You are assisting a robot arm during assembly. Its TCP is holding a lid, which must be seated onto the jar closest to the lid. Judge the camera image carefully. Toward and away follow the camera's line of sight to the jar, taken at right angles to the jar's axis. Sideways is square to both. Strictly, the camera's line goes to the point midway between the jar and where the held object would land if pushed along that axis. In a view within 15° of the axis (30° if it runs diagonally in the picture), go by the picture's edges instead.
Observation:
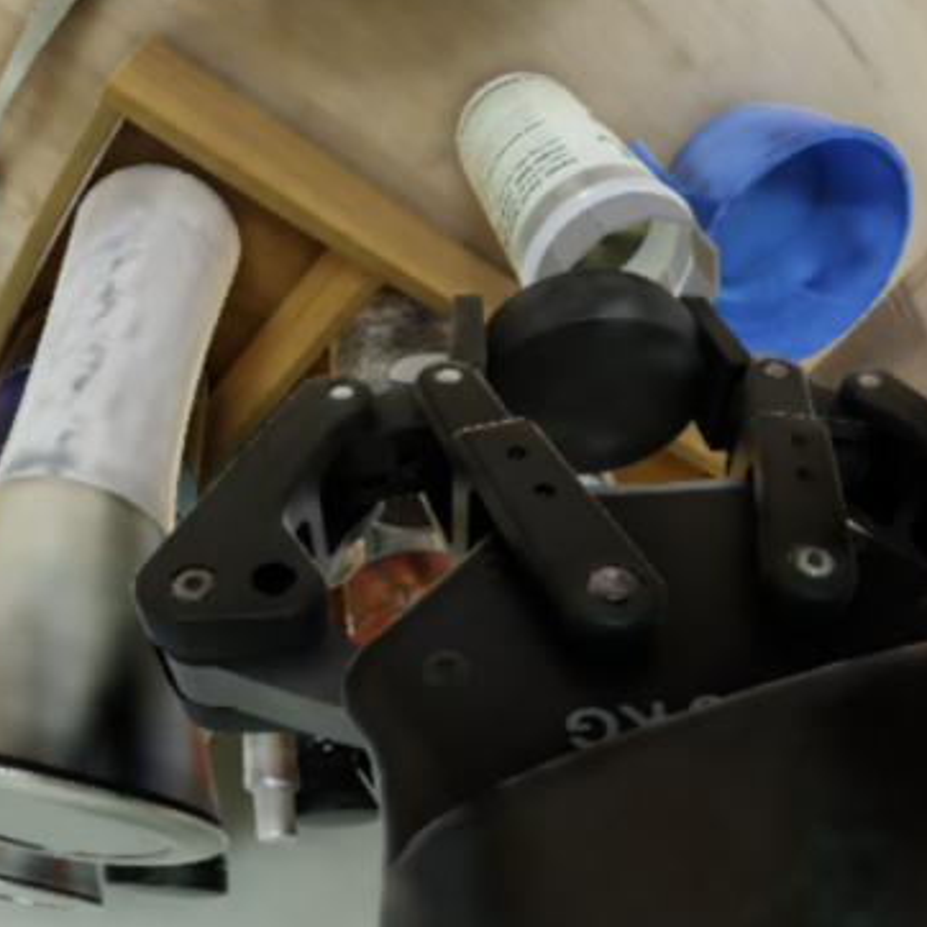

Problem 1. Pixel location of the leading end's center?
[584, 357]

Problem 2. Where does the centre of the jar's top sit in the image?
[638, 299]

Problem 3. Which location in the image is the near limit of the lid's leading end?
[533, 281]

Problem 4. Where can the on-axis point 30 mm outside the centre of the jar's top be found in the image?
[695, 381]

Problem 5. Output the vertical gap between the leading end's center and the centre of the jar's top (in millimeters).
5.4

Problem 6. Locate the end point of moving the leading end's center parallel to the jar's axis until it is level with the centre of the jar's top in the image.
[576, 343]

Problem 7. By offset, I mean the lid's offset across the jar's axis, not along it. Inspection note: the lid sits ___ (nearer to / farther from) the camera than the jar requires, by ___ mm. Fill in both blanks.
Farther from, 1.3 mm

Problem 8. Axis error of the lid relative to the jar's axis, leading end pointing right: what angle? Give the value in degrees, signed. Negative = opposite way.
11.7

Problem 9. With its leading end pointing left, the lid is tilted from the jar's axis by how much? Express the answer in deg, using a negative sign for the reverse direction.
-11.7

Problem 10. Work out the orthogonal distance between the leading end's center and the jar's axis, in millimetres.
17.8
